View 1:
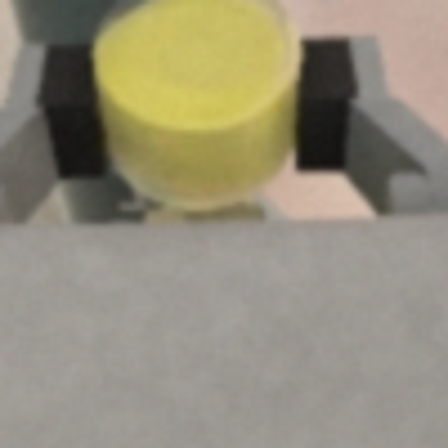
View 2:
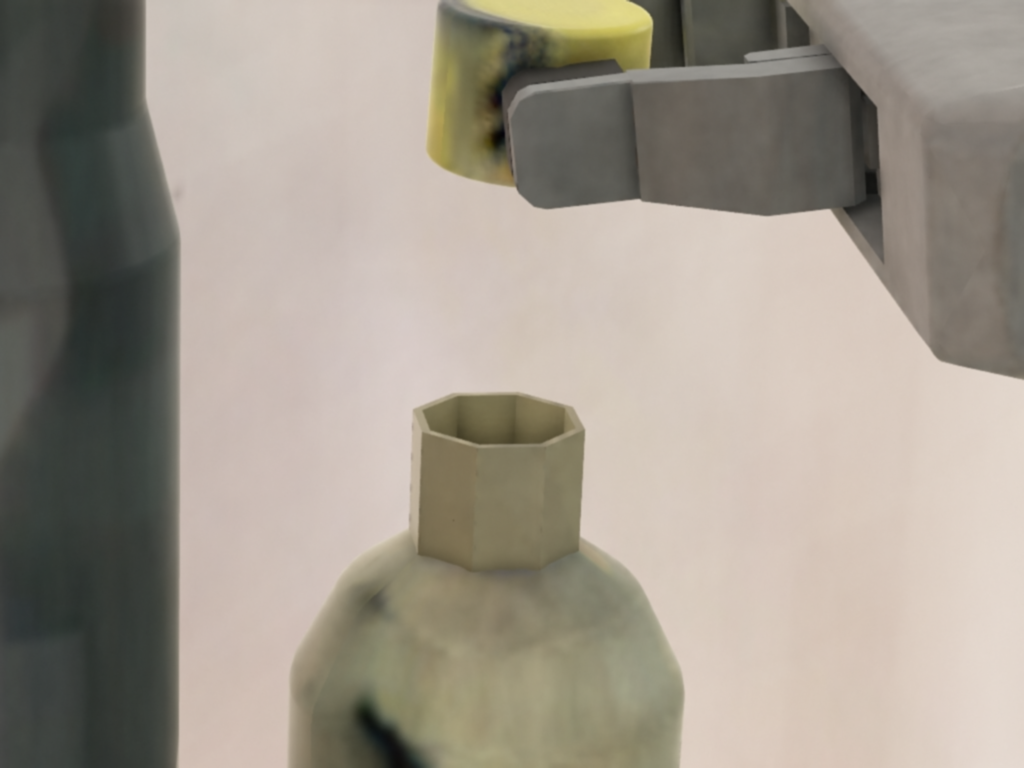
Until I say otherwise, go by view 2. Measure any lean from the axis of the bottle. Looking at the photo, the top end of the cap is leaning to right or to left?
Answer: right
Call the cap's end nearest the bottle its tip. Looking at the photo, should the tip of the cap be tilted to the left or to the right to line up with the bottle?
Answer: To the right.
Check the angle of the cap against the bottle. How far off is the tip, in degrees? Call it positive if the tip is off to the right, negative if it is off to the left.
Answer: -2°
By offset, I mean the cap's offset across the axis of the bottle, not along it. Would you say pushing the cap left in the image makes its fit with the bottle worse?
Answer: No
